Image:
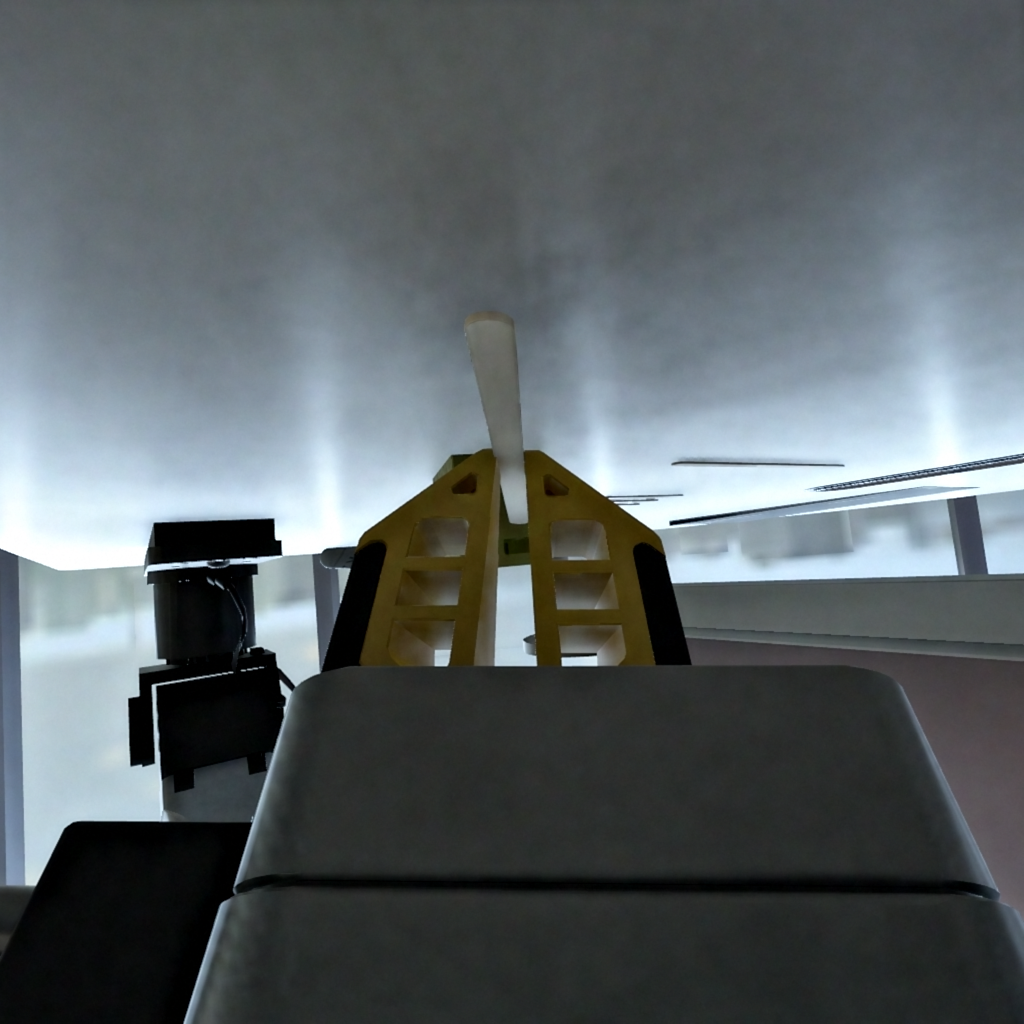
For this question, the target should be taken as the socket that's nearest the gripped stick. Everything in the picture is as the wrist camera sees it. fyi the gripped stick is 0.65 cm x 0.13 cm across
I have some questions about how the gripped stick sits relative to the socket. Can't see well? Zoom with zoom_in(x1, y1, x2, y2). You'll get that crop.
zoom_in(480, 460, 590, 570)
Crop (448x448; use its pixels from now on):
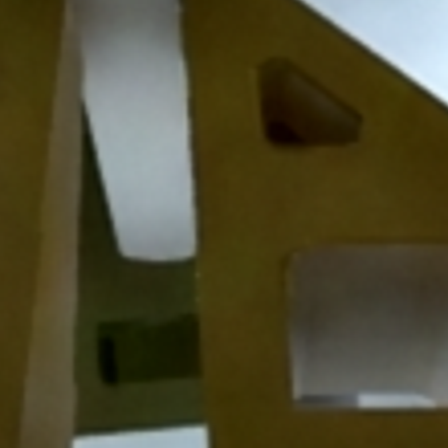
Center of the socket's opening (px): [156, 349]
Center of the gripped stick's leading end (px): [159, 252]
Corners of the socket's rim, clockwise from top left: [94, 322], [212, 312], [218, 375], [100, 385]
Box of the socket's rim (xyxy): [94, 312, 218, 385]
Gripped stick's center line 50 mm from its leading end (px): [138, 116]
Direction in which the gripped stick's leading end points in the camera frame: [0.04, 0.20, 0.98]
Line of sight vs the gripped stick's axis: 11 deg
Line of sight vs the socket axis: 15 deg
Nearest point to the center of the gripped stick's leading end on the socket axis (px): [165, 347]
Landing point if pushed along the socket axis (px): [150, 255]
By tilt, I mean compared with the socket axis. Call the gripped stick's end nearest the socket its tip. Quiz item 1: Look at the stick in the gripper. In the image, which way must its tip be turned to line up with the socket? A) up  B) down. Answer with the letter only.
A
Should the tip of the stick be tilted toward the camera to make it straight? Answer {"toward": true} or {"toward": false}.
{"toward": true}
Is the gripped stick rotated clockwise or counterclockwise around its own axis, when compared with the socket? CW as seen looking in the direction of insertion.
Clockwise
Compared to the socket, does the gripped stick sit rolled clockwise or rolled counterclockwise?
Clockwise
